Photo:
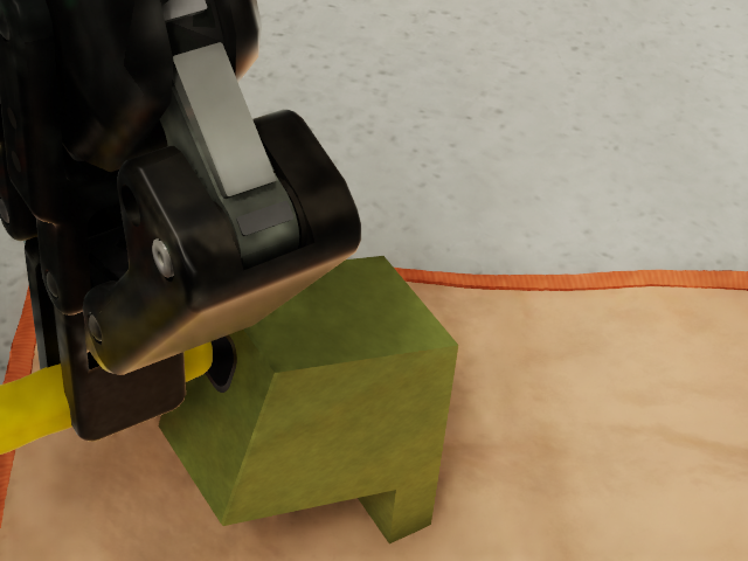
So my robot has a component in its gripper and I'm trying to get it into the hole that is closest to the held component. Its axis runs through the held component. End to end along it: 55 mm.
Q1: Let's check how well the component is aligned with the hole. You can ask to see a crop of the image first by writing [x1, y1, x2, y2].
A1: [0, 170, 340, 510]
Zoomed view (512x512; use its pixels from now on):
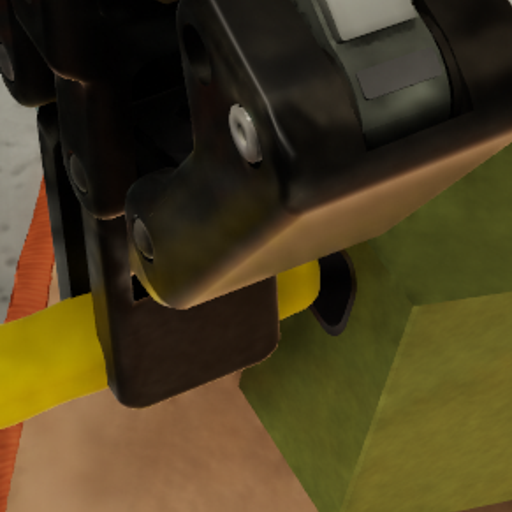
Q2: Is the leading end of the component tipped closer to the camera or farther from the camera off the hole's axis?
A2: closer
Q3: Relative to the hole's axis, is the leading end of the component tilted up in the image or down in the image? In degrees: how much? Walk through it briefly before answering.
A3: Leading end at (309, 258)
30 mm back along its center line: (97, 338)
If it were straight, that would be at (101, 286)
The difference has a component of 51.9 px down in the image
At about 7.95 px/mm, that's 51.9 / 7.95 = 6.5 mm
Its rear end leans asin(6.5 / 30) = 13° that way, so its leading end points up in the image
So: 13° up
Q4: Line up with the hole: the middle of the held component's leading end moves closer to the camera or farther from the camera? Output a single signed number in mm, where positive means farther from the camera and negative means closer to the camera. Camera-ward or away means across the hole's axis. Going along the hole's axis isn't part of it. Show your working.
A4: Leading end at (309, 258), hole at (325, 277)
Gap along the axis ≈ 3.7 mm
Pushed straight in, it lands at (333, 254)
Its miss has a component of 10.9 px closer to the camera
Scale that way ≈ 3.78 px/mm
Offset = 10.9 / 3.78 = 2.9 mm
So: 2.9
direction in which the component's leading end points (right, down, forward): [0.85, -0.33, 0.41]
